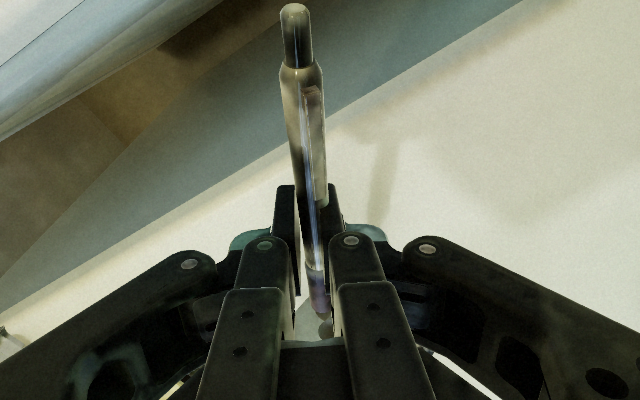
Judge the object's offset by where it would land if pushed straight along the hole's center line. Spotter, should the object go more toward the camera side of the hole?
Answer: No
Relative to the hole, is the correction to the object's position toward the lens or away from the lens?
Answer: Away from the lens
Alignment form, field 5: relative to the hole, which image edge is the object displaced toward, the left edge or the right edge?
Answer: Left edge
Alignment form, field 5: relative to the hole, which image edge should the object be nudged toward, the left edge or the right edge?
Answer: Right edge
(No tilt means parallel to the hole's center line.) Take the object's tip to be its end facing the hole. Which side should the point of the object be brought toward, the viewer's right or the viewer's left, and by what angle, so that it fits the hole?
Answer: The viewer's right, 4.6°
